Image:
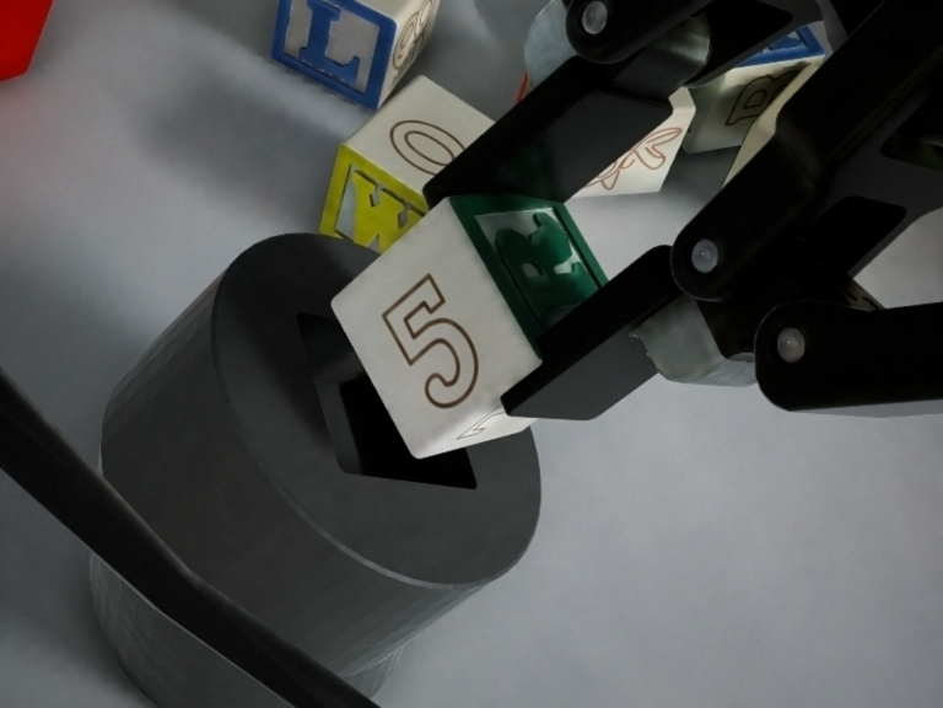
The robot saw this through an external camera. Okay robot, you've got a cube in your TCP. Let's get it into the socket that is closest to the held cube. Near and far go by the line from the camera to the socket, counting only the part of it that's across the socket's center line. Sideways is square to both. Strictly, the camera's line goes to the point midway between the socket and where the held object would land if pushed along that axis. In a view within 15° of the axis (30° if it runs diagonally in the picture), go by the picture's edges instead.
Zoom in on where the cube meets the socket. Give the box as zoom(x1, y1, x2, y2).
zoom(230, 200, 640, 610)
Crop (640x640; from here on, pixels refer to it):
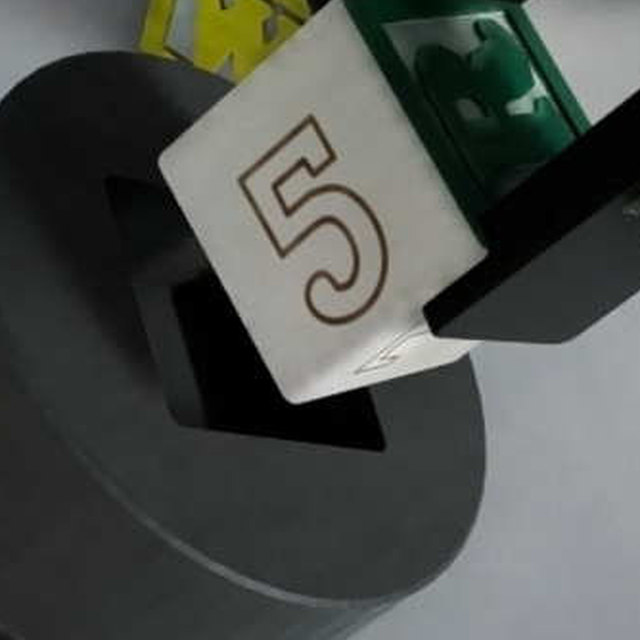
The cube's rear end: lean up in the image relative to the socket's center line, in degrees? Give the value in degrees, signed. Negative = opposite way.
-1
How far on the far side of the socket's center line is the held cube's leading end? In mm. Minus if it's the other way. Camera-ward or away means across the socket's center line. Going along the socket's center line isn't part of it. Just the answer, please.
-3.4
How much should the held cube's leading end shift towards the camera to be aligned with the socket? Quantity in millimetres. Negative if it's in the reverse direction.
-3.4
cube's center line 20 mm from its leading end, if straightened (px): x=427, y=161
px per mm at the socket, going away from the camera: 5.5
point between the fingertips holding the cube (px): x=431, y=167
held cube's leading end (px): x=307, y=263
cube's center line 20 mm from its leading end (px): x=429, y=165
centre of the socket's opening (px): x=246, y=314
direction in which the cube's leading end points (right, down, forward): [-0.64, 0.51, 0.57]
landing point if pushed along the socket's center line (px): x=232, y=327
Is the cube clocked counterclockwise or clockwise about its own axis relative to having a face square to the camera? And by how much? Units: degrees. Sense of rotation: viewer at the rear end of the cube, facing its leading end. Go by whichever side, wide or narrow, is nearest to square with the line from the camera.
16° clockwise
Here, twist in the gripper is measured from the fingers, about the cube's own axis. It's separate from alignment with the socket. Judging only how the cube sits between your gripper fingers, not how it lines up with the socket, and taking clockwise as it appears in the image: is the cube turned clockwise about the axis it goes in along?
No
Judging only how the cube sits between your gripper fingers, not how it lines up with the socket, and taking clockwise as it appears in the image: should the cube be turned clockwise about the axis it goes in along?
Yes
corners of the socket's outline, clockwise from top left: x=101, y=173, x=312, y=214, x=389, y=453, x=173, y=427
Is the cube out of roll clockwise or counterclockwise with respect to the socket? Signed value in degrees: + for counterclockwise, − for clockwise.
+18
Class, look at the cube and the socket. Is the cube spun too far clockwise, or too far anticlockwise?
anticlockwise
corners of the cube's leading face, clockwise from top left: x=149, y=158, x=326, y=130, x=456, y=362, x=286, y=411
